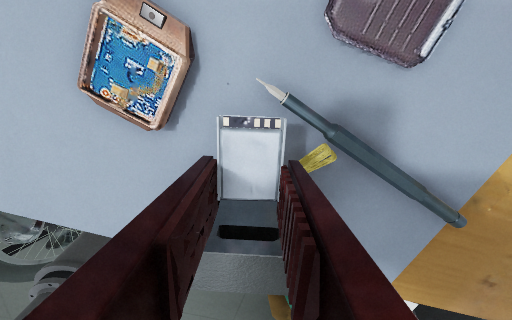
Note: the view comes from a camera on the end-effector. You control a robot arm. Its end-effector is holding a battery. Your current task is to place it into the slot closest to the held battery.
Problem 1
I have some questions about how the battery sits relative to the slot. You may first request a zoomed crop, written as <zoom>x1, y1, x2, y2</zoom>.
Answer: <zoom>130, 80, 340, 290</zoom>
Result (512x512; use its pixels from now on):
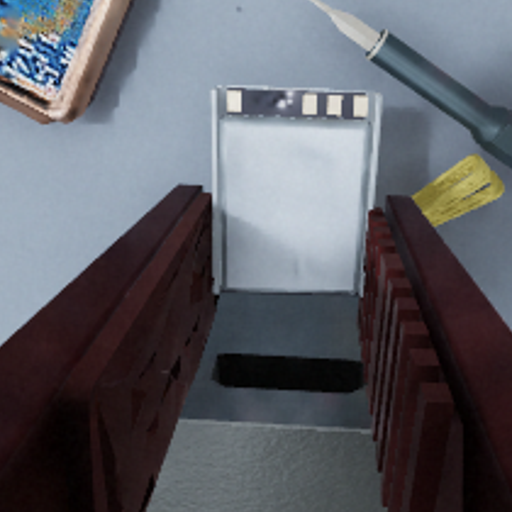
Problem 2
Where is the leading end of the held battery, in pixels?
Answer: (290, 293)
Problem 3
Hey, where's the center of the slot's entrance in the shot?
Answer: (288, 372)
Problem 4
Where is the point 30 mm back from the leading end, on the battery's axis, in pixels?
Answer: (297, 96)
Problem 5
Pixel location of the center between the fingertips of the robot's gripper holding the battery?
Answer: (291, 258)
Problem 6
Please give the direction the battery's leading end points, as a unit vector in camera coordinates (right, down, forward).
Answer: [-0.04, 0.96, 0.28]
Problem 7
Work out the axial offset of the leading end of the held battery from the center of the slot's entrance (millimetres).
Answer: 21 mm
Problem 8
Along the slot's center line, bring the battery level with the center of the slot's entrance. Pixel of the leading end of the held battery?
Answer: (287, 393)
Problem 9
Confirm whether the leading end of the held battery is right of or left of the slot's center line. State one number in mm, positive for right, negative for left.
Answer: 0
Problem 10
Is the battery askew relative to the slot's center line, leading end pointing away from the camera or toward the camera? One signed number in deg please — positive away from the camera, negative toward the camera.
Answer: -9
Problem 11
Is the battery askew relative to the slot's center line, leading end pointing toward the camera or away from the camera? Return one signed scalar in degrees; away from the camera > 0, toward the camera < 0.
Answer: -9
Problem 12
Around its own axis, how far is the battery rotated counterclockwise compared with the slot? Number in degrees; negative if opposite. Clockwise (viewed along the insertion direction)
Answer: 3
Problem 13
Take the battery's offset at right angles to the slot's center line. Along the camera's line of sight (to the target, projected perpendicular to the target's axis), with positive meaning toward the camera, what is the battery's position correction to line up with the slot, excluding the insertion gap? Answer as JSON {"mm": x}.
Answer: {"mm": -5}
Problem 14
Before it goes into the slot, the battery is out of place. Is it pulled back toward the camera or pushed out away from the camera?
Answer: Pulled back
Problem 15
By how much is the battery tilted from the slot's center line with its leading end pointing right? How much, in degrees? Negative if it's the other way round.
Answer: 0
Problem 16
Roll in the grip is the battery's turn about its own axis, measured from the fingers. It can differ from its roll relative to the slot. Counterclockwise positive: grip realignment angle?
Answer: -2°
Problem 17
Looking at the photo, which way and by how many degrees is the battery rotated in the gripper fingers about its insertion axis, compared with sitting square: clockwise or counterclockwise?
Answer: counterclockwise, 2°
